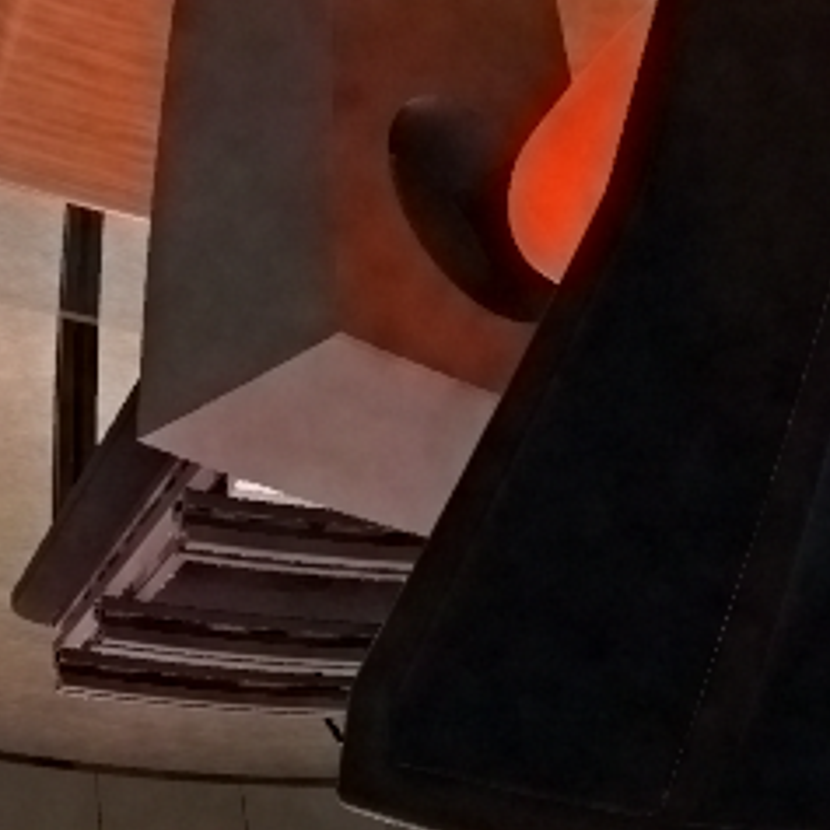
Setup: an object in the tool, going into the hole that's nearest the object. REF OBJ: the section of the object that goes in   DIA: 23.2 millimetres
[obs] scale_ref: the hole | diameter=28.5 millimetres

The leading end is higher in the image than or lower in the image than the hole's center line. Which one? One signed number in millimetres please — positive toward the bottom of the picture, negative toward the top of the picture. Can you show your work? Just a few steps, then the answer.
Leading end at (528, 243), hole at (485, 207)
Gap along the axis ≈ 2.2 mm
Pushed straight in, it lands at (514, 251)
Its miss has a component of 52.7 px toward the bottom of the picture
Scale that way ≈ 9.2 px/mm
Offset = 52.7 / 9.2 = 5.7 mm
Answer: 5.7

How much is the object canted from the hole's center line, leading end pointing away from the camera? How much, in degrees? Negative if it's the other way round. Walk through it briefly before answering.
Leading end at (528, 243)
10 mm back along its center line: (600, 206)
If it were straight, that would be at (597, 201)
The difference has a component of 0.0 px further from the camera
At about 4.48 px/mm, that's 0.0 / 4.48 = 0.0 mm
Its rear end leans asin(0.0 / 10) = 0° that way
Answer: 0

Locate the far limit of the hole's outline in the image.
(541, 175)

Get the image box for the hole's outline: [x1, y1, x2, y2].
[388, 95, 576, 323]
